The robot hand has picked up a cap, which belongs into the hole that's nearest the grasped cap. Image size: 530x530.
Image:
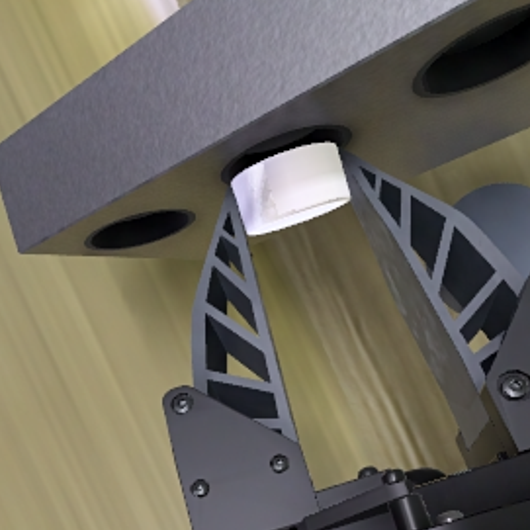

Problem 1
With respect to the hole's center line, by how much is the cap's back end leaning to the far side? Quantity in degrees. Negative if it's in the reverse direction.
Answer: 7
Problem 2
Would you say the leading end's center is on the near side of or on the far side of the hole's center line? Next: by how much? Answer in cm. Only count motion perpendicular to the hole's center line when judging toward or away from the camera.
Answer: near side, 0.3 cm
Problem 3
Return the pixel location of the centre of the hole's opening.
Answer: [285, 158]
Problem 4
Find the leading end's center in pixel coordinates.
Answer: [282, 163]
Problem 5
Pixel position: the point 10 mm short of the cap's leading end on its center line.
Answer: [294, 202]
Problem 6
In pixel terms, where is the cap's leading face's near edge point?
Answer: [279, 152]
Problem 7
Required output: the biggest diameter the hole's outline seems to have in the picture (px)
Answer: 123 px
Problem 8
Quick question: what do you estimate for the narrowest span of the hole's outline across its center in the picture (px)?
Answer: 39 px
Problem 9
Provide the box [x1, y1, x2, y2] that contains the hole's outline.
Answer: [227, 128, 344, 184]
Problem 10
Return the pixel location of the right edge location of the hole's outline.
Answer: [344, 137]
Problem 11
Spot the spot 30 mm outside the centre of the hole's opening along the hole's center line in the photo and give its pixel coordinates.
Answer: [317, 272]
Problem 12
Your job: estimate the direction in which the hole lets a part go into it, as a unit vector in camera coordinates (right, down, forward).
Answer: [-0.27, -0.96, -0.04]
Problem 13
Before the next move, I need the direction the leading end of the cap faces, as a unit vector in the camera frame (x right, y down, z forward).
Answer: [-0.31, -0.94, -0.16]
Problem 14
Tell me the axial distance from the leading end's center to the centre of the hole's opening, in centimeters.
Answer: 0.2 cm
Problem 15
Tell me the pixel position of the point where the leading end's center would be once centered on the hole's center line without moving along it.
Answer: [287, 165]
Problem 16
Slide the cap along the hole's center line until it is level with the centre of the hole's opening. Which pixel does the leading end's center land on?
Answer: [280, 155]
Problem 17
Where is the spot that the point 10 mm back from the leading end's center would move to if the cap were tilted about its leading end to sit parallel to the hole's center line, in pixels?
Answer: [293, 202]
